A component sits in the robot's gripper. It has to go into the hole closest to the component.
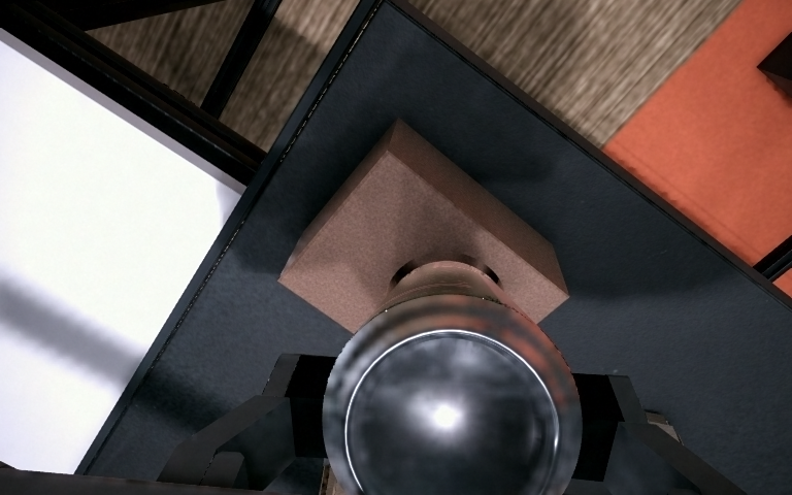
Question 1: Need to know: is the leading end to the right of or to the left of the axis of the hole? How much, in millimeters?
right, 1 mm

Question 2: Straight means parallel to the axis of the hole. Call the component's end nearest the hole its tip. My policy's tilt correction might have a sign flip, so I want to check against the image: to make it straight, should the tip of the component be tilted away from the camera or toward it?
The tip should be tilted toward the camera.

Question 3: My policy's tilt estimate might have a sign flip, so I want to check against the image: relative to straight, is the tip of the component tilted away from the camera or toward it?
The tip is tilted away from the camera.
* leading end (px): (446, 321)
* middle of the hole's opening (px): (445, 305)
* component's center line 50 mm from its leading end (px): (447, 345)
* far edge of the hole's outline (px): (444, 353)
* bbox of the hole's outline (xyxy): [385, 251, 506, 353]
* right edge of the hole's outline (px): (506, 306)
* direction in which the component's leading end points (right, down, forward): [0.08, -0.03, 1.00]
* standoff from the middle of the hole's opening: 12 mm
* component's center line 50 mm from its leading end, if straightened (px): (445, 405)
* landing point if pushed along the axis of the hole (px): (446, 305)
